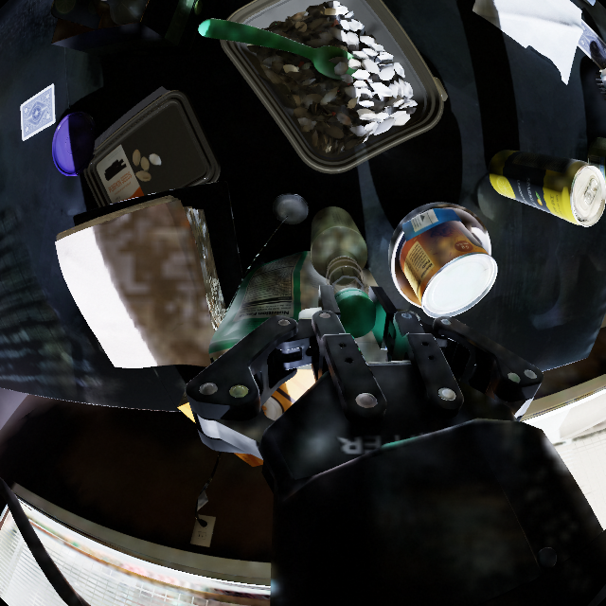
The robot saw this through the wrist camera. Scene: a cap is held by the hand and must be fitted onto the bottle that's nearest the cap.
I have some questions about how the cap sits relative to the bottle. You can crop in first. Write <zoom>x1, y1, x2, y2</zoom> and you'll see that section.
<zoom>300, 240, 400, 340</zoom>
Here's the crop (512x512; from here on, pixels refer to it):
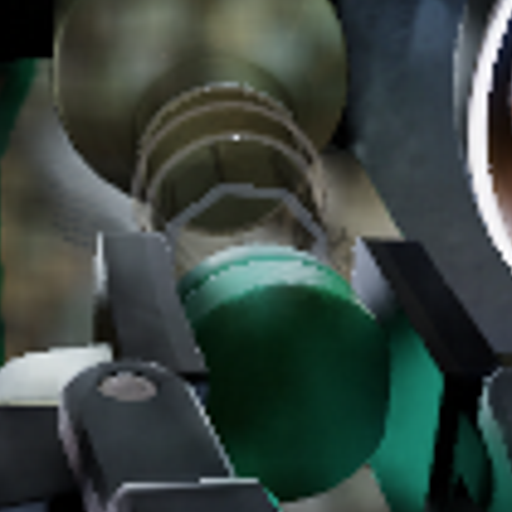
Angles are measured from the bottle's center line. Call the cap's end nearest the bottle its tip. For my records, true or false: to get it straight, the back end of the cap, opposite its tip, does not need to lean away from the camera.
False
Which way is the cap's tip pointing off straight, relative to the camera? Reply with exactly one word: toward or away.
away
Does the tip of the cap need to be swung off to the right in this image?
Yes.
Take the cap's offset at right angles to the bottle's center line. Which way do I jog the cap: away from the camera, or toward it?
toward
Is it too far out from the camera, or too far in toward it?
Too far out from the camera, 5.7 mm.
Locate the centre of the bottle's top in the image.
(243,259)
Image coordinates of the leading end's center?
(256,347)
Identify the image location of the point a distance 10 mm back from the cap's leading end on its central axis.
(272,376)
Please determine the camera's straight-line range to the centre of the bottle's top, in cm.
18.2 cm
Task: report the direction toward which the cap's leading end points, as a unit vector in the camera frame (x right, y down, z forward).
[-0.02, -0.30, 0.95]
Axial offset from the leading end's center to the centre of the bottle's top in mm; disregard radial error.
11.6 mm
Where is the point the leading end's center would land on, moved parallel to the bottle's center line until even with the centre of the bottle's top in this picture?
(246,300)
